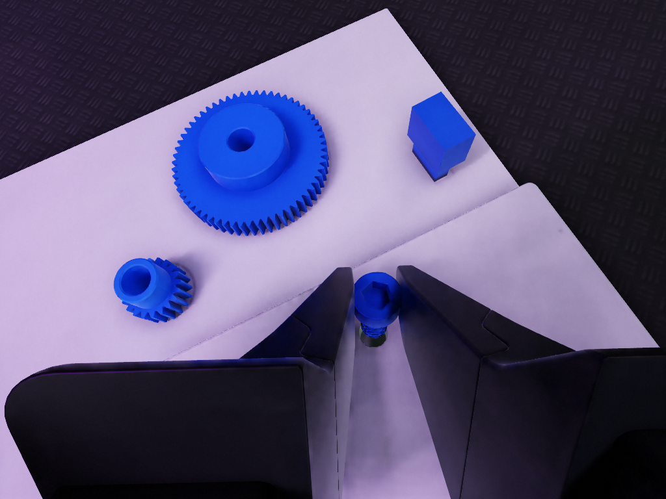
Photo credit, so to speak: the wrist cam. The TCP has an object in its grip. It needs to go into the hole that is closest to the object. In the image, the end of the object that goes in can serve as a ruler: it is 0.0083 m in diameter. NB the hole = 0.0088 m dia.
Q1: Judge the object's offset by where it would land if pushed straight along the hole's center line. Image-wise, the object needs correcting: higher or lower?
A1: Lower
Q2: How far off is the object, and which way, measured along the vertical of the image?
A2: 1.9 mm toward the top
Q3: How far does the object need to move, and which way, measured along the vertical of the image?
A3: 1.9 mm toward the bottom
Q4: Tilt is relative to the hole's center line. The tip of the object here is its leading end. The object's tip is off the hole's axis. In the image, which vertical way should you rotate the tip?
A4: Up
